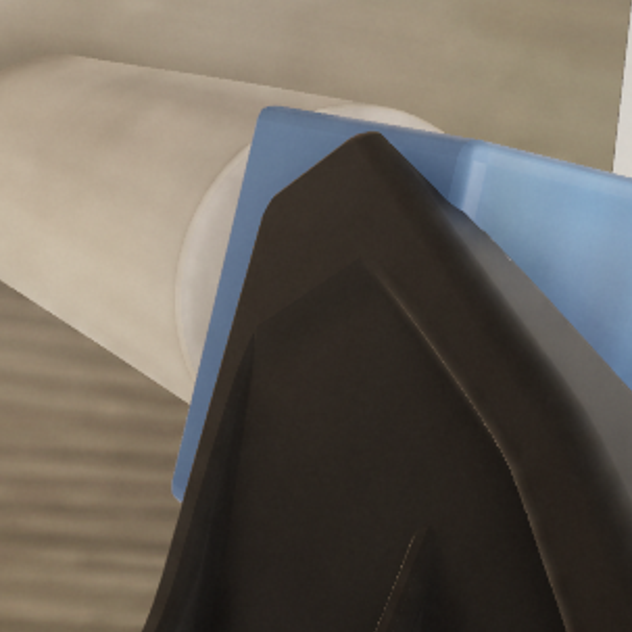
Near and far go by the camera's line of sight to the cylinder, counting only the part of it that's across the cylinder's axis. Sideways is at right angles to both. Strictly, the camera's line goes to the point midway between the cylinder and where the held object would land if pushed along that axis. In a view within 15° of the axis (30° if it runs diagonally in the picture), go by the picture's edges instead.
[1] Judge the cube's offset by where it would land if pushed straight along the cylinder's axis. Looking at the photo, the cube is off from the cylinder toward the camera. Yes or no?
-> Yes
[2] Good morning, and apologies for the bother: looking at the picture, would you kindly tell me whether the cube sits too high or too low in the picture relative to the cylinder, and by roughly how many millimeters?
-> Too low, by 2.0 mm
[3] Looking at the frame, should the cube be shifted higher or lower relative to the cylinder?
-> Higher
